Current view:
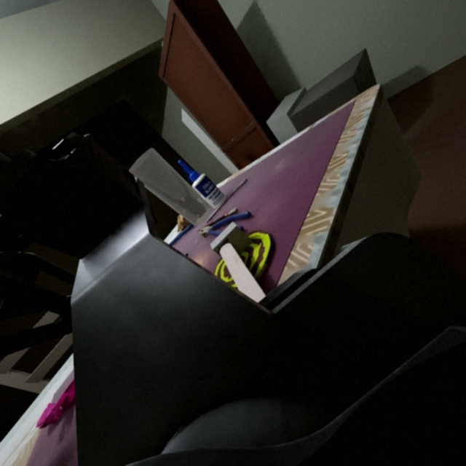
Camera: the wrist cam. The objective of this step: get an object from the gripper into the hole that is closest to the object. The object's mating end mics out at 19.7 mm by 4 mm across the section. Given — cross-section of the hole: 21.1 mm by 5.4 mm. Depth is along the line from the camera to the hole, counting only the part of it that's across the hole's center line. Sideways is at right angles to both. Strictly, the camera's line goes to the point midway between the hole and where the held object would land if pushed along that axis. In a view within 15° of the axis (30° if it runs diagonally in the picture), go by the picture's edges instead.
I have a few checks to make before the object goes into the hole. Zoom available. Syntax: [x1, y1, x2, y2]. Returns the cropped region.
[170, 190, 270, 290]
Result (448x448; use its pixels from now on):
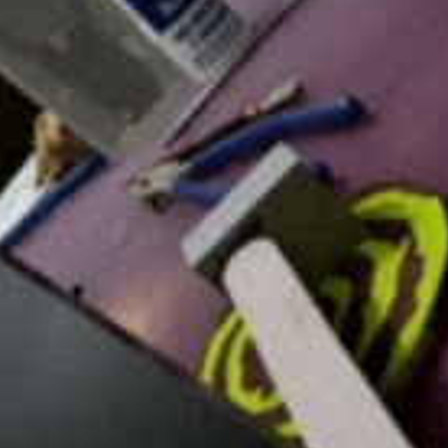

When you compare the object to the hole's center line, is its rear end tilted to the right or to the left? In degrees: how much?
0°

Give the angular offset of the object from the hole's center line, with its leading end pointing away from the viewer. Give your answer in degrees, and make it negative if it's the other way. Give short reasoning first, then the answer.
If it were straight, the object would be seen about 26° from end-on
It's seen about 33° from end-on
Its rear end leans 33 - 26 = 7° away from the viewer, so its leading end points toward the viewer
So: -7

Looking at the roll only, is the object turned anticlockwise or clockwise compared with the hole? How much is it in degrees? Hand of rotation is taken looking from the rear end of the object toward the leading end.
clockwise, 5°
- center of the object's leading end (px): [244, 252]
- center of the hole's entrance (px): [239, 244]
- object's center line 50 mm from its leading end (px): [296, 342]
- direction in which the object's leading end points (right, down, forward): [-0.32, -0.41, 0.86]
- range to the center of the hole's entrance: 24.8 cm
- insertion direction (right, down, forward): [-0.26, -0.31, 0.91]
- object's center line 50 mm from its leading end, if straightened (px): [285, 326]
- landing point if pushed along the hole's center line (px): [242, 250]
